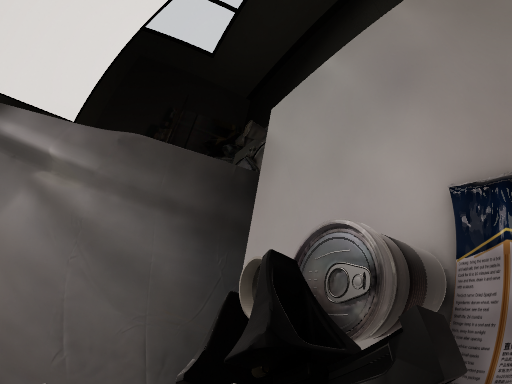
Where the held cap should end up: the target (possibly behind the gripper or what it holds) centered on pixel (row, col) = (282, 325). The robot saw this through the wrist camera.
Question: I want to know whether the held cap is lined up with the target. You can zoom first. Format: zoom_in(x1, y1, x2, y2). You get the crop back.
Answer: zoom_in(180, 134, 430, 384)
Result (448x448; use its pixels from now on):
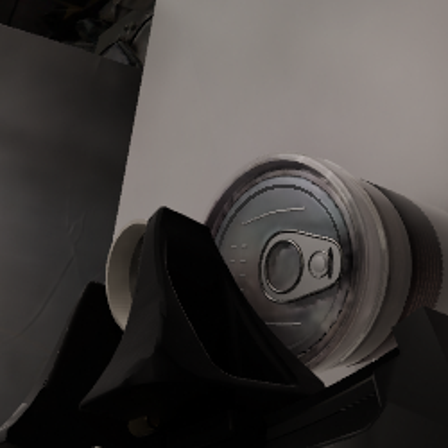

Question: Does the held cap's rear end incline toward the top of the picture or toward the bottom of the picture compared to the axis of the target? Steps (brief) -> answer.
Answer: Leading end at x=162, y=278
10 mm back along its center line: x=139, y=278
If it were straight, that would be at x=137, y=274
The difference has a component of 2.8 px toward the bottom of the picture
At about 2.94 px/mm, that's 2.8 / 2.94 = 1.0 mm
Its rear end leans asin(1.0 / 10) = 6° that way, so its leading end points toward the top of the picture
Final answer: down

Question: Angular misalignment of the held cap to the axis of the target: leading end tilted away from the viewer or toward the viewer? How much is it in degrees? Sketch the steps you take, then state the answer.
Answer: Leading end at x=162, y=278
10 mm back along its center line: x=139, y=278
If it were straight, that would be at x=137, y=274
The difference has a component of 1.6 px toward the viewer
At about 1.52 px/mm, that's 1.6 / 1.52 = 1.1 mm
Its rear end leans asin(1.1 / 10) = 6° that way, so its leading end points away from the viewer
Final answer: away, 6°

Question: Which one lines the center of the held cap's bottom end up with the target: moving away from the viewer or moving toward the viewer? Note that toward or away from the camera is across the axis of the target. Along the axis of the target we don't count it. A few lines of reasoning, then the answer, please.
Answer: Leading end at x=162, y=278, target at x=261, y=266
Gap along the axis ≈ 14.0 mm
Pushed straight on, it lands at x=194, y=281
Its miss has a component of 63.5 px away from the viewer
Scale that way ≈ 1.99 px/mm
Offset = 63.5 / 1.99 = 31.9 mm
Final answer: toward
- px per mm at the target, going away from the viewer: 2.3
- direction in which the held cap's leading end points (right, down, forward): [0.81, 0.25, 0.53]
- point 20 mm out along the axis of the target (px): x=211, y=260
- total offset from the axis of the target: 32.8 mm
